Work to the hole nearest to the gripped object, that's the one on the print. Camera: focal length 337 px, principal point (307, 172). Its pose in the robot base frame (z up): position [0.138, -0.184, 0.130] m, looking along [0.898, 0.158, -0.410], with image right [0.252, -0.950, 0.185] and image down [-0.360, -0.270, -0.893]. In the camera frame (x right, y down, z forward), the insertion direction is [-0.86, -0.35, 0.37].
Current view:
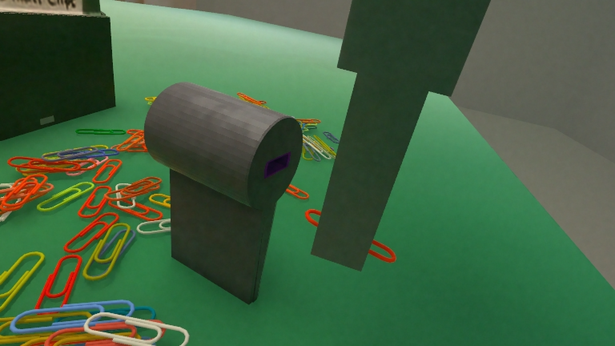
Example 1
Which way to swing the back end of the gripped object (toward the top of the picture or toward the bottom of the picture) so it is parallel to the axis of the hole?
Up
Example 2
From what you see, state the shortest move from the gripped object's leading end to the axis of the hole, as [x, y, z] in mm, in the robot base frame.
[4.6, -1.1, 8.1]
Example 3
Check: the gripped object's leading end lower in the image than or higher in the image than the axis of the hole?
Lower
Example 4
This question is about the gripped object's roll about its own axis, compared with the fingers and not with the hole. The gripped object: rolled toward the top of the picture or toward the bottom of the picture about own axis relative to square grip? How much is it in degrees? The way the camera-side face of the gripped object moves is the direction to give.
7° up
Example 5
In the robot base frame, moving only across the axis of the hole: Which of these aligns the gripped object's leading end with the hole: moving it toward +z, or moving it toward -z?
+z
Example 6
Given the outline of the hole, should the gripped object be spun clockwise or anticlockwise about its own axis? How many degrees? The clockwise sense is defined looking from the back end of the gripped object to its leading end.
6° anticlockwise
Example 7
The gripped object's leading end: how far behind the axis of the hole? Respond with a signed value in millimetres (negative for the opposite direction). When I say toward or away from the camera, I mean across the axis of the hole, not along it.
0
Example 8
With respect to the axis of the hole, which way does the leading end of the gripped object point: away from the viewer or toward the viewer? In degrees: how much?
19° toward
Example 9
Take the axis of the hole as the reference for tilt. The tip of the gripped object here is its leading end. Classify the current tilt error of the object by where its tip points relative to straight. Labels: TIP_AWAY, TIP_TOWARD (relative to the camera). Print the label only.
TIP_TOWARD
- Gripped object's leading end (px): (305, 212)
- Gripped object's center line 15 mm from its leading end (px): (353, 236)
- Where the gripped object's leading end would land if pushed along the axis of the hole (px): (264, 193)
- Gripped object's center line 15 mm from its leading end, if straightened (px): (354, 234)
